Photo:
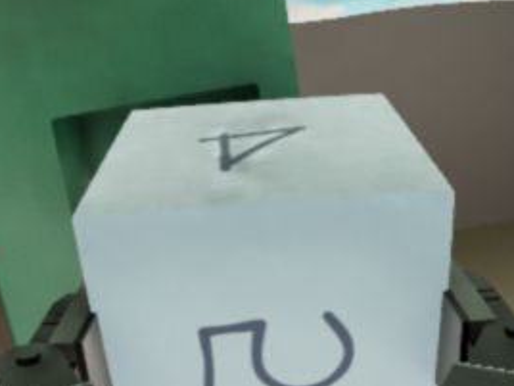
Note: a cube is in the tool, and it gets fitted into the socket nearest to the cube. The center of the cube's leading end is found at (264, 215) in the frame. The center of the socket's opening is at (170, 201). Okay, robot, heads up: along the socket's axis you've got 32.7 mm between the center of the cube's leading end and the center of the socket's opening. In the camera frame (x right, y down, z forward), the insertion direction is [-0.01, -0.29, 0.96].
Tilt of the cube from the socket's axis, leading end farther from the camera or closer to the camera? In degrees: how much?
7° closer
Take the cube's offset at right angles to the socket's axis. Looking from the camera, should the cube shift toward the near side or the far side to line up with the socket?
Far side
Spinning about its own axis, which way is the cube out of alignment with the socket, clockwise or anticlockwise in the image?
It's out clockwise.
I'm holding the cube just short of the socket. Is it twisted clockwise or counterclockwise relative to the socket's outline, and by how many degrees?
Clockwise, 5 degrees.
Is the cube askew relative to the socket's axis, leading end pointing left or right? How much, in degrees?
1° left
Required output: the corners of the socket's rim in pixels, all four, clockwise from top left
(50, 119), (257, 82), (287, 280), (94, 308)
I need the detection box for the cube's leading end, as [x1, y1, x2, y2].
[130, 92, 383, 321]
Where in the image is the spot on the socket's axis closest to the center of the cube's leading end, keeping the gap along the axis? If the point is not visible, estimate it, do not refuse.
(158, 232)
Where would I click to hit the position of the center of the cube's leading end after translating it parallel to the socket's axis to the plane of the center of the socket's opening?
(262, 186)
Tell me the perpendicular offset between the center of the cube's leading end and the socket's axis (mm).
32
